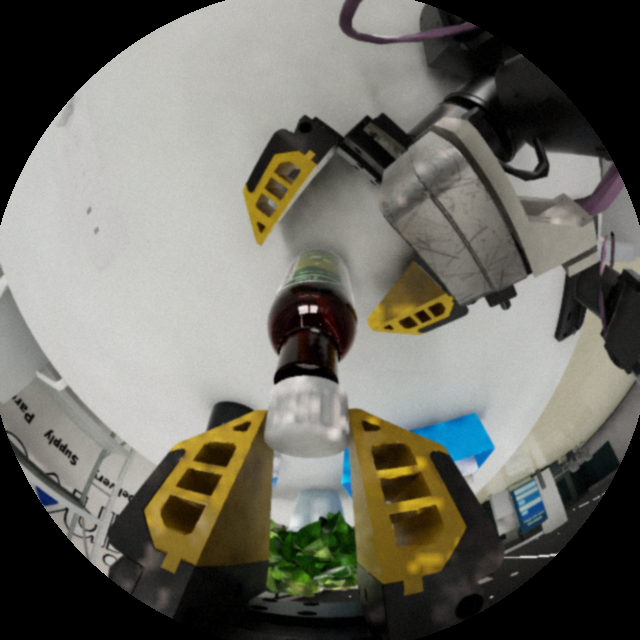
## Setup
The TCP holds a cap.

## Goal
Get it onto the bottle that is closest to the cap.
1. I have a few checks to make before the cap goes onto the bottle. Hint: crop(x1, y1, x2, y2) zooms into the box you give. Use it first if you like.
crop(250, 350, 390, 490)
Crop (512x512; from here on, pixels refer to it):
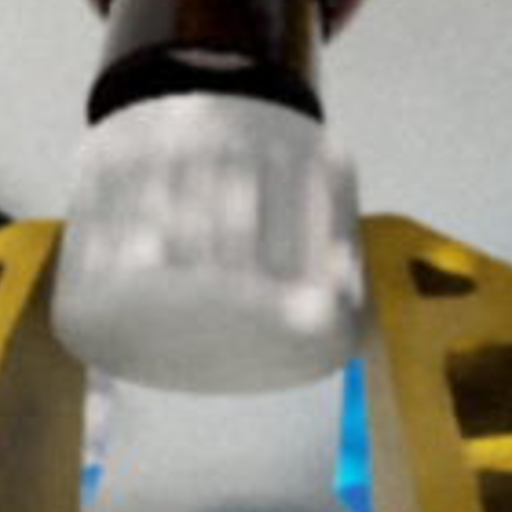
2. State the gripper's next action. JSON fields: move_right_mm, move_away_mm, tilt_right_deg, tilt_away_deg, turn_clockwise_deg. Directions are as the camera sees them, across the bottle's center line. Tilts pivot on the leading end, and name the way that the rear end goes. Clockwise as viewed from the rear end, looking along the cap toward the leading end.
{"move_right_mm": -1.8, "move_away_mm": -2.9, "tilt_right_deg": -1, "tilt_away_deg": -5, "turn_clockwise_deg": 0}
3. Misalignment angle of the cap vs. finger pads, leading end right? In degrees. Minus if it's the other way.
1.0
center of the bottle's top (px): [204, 126]
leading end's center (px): [216, 179]
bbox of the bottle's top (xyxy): [86, 38, 324, 197]
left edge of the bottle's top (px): [85, 112]
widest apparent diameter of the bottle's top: 240 px
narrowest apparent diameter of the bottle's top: 157 px
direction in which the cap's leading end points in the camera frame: [0.02, -0.61, 0.79]
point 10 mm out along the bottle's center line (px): [197, 200]
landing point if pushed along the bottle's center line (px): [219, 145]
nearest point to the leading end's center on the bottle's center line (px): [201, 160]
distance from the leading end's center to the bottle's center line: 3.4 mm
